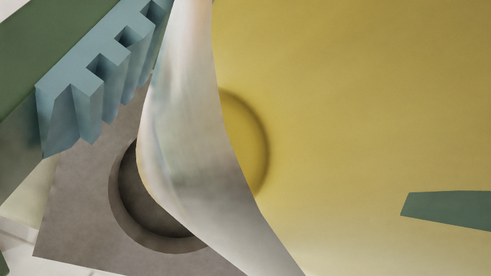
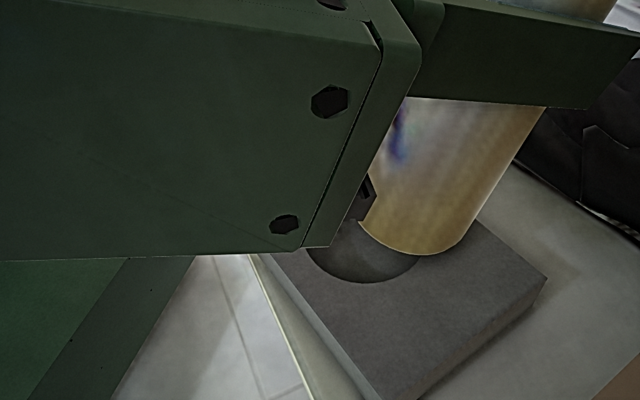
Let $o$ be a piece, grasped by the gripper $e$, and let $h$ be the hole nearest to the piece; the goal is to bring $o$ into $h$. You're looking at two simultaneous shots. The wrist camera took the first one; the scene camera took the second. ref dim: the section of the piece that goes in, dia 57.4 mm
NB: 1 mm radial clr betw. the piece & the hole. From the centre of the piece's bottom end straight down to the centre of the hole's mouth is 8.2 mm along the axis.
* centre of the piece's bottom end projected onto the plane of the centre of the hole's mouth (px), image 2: (405, 217)
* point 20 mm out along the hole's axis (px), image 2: (364, 201)

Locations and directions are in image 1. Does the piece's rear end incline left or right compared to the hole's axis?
right

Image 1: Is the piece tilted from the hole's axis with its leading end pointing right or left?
left
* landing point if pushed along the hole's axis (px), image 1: (205, 150)
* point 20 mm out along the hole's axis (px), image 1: (176, 199)

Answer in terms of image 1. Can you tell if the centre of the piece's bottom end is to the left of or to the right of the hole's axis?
right

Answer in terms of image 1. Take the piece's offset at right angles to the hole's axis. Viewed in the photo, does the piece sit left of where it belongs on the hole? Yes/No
No
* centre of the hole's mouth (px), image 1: (178, 188)

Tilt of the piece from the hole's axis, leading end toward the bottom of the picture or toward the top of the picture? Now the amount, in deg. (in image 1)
9 degrees down

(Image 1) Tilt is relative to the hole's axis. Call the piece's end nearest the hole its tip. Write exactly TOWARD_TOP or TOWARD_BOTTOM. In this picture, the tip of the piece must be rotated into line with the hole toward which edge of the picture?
TOWARD_TOP
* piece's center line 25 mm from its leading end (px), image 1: (222, 148)
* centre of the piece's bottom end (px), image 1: (206, 152)
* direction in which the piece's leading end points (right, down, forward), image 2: [-0.18, 0.64, 0.74]
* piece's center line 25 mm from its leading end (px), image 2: (424, 169)
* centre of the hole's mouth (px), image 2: (364, 228)
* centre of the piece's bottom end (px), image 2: (406, 206)

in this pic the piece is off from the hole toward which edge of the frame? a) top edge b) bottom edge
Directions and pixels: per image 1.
a

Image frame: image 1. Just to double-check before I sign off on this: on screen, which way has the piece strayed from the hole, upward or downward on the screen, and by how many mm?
Upward, 17 mm

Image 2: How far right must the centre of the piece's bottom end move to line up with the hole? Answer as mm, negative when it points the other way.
-19

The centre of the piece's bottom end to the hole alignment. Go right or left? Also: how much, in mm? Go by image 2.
19 mm left

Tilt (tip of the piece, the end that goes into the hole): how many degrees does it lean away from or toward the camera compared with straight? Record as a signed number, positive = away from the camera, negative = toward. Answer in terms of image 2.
-2°

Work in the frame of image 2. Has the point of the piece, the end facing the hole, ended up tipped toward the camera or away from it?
Toward the camera
